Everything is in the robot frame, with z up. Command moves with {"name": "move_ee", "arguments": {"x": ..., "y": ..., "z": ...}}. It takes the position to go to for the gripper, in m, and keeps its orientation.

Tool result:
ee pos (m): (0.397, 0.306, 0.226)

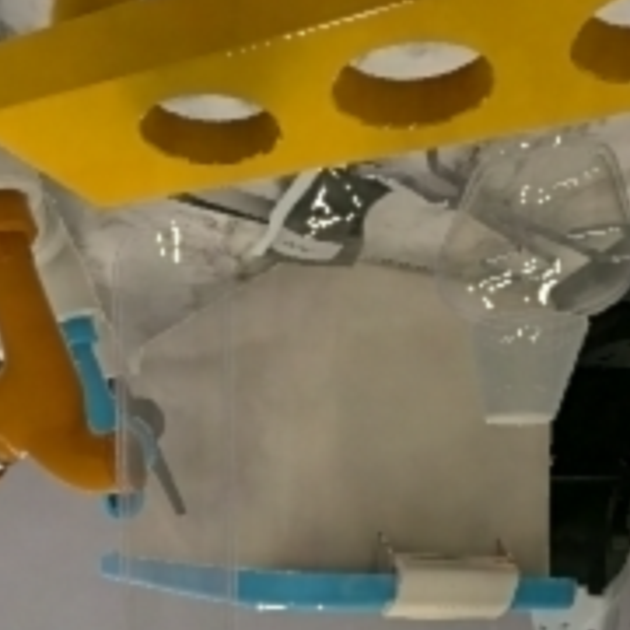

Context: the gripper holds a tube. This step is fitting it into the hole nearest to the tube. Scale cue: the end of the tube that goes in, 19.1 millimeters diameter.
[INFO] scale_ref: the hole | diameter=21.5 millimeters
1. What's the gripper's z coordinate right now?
0.226 m
